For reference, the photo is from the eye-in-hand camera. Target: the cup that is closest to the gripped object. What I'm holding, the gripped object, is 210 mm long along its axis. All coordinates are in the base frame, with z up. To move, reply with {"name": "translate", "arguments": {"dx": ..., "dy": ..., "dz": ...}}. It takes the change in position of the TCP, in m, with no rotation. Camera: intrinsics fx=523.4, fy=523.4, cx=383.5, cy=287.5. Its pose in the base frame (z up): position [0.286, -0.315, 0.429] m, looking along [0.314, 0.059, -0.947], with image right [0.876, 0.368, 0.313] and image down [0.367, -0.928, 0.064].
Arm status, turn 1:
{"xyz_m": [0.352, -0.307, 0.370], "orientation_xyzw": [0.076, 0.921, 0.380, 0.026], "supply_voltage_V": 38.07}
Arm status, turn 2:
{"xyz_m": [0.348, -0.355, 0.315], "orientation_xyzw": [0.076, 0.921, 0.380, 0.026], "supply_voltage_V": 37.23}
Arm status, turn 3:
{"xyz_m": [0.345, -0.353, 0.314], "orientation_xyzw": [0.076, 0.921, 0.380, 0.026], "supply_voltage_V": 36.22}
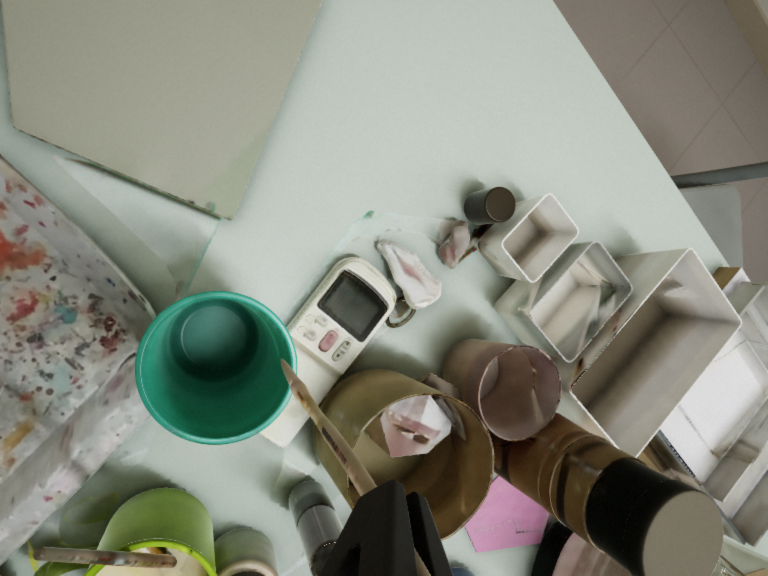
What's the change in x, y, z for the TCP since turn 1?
[-0.007, -0.046, -0.056]

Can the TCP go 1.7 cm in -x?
{"name": "translate", "arguments": {"dx": -0.017, "dy": 0.000, "dz": 0.000}}
